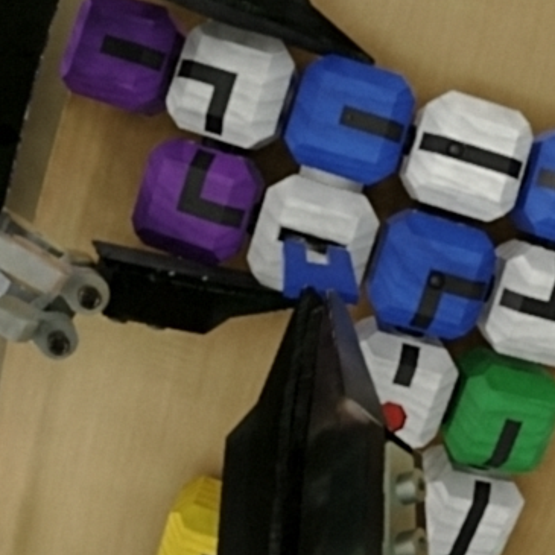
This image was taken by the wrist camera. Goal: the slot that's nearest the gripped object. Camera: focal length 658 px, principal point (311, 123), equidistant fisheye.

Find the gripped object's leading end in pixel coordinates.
(314, 245)

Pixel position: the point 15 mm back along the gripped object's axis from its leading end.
(319, 278)

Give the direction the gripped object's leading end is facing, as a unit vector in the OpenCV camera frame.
[-0.06, -0.31, 0.95]

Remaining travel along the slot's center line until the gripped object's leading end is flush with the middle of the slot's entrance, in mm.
Can't tell exactly from nearly end-on: roughly 0 to 8 mm. A side view would help.

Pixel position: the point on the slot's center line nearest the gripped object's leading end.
(311, 244)

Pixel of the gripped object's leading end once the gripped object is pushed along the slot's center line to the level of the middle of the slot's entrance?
(315, 244)

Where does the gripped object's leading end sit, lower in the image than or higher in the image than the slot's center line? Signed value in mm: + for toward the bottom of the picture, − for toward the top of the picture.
0.2

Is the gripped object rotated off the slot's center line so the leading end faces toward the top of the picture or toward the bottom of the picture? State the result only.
Up

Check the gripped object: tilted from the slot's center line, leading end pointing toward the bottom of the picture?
No

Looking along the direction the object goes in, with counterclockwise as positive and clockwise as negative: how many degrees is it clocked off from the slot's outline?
6°

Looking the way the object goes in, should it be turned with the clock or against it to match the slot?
With it

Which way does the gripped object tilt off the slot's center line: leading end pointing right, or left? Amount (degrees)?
Left, 5°

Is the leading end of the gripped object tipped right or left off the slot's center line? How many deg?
Left, 5°
